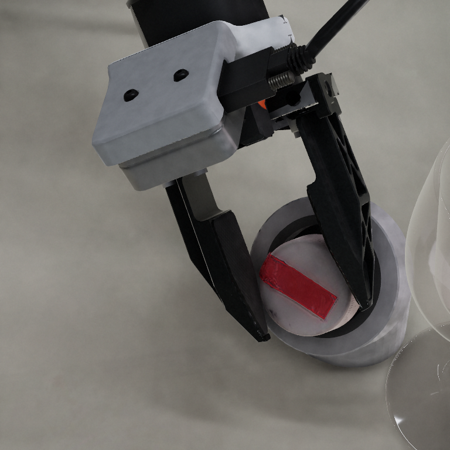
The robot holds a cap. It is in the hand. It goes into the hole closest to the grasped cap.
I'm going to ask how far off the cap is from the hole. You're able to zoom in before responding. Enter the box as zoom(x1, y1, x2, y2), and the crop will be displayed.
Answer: zoom(210, 170, 420, 380)
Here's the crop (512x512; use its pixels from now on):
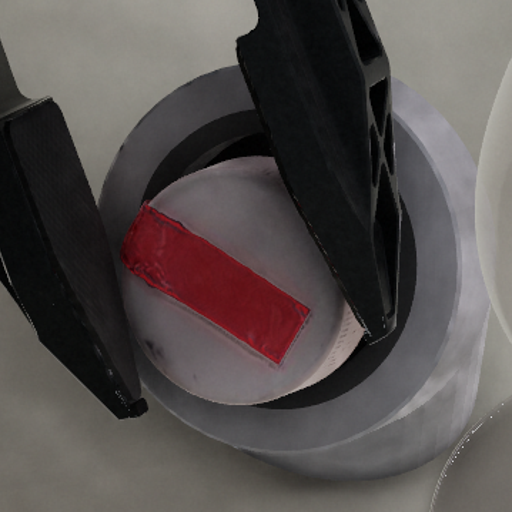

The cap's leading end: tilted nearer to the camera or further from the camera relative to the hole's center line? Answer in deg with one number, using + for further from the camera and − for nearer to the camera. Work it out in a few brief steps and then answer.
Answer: If it were straight, the cap would be seen about 22° from end-on
It's seen about 22° from end-on
Its back end leans 22 - 22 = 0°
So: 0

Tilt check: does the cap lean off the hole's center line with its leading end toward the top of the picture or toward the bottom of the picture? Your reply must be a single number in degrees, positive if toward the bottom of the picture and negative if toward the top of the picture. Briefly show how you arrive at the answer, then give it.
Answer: Leading end at [262, 275]
10 mm back along its center line: [240, 283]
If it were straight, that would be at [239, 282]
The difference has a component of 1.1 px toward the bottom of the picture
At about 6.22 px/mm, that's 1.1 / 6.22 = 0.2 mm
Its back end leans asin(0.2 / 10) = 1° that way, so its leading end points toward the top of the picture
So: -1

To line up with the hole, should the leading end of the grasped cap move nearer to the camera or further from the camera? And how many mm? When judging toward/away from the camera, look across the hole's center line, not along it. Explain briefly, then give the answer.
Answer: Leading end at [262, 275], hole at [272, 259]
Gap along the axis ≈ 7.7 mm
Pushed straight in, it lands at [278, 269]
Its miss has a component of 2.8 px nearer to the camera
Scale that way ≈ 5.62 px/mm
Offset = 2.8 / 5.62 = 0.5 mm
So: further, 0.5 mm

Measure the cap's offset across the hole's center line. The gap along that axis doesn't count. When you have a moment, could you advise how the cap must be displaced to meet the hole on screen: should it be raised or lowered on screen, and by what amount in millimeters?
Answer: Raised, 2.0 mm
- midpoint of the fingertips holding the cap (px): [256, 376]
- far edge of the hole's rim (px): [161, 295]
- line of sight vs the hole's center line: 22 degrees
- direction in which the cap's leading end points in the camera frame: [0.41, -0.10, 0.91]
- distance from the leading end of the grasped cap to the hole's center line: 2.0 mm
